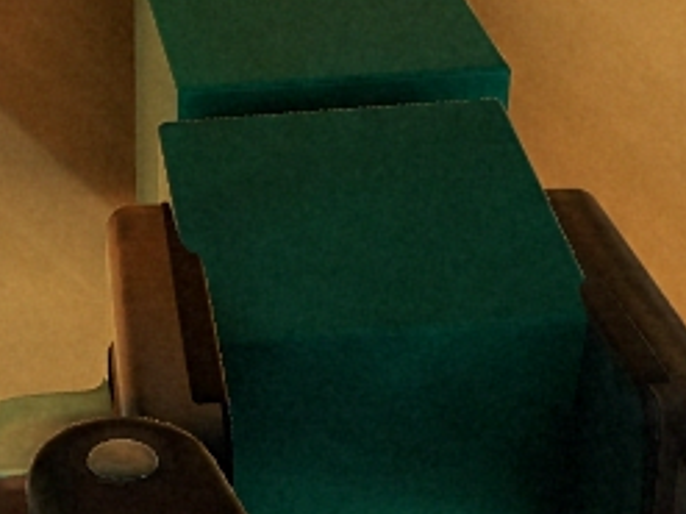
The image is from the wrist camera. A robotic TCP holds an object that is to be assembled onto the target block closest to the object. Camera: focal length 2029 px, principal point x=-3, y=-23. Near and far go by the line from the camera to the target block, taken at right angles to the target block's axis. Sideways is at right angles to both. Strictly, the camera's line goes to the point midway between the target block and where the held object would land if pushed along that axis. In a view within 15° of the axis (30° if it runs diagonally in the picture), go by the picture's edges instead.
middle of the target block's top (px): x=340, y=221

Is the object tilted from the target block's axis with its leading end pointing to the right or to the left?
right

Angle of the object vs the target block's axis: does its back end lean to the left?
yes

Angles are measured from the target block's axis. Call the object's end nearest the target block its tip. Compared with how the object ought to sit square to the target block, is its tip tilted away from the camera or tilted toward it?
Toward it

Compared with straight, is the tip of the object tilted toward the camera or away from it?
The tip is tilted 3° toward the camera.

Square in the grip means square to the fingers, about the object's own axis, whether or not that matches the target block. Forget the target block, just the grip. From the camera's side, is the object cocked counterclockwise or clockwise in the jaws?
counterclockwise

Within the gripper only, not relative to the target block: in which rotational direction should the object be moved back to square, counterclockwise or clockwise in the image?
Clockwise

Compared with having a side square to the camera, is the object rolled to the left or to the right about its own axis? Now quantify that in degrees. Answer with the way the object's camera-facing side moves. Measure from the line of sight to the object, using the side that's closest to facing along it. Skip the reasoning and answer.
right, 15°
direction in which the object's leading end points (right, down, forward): [-0.04, -0.49, 0.87]

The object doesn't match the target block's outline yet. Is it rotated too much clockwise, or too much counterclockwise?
It's rotated too much counterclockwise.

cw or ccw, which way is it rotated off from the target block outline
ccw
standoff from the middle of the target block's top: 4 mm
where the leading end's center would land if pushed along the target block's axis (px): x=316, y=223
